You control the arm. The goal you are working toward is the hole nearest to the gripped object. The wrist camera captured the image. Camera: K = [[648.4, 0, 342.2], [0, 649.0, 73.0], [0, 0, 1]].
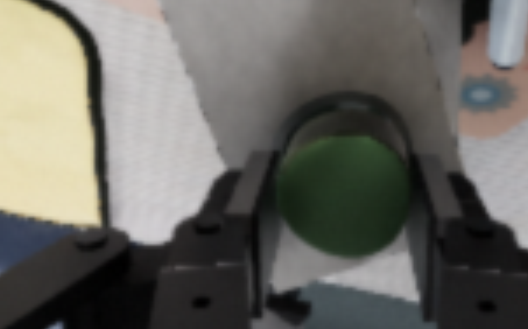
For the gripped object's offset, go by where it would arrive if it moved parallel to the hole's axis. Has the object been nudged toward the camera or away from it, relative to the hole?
Toward it
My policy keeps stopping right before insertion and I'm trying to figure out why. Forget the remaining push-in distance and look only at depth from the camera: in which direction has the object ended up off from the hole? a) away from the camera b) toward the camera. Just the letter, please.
b
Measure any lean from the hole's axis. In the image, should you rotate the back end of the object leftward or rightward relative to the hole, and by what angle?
Rightward, 6°
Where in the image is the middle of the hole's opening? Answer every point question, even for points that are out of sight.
(343, 160)
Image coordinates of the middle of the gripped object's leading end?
(347, 164)
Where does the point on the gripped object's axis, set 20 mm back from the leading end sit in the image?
(347, 201)
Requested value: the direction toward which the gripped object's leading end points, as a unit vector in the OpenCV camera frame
[0.01, -0.26, 0.96]
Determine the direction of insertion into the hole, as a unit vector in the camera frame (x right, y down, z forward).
[-0.08, -0.25, 0.97]
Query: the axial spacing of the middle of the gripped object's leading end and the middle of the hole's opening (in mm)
7.2 mm
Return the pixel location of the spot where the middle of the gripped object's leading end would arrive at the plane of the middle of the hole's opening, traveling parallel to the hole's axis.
(345, 153)
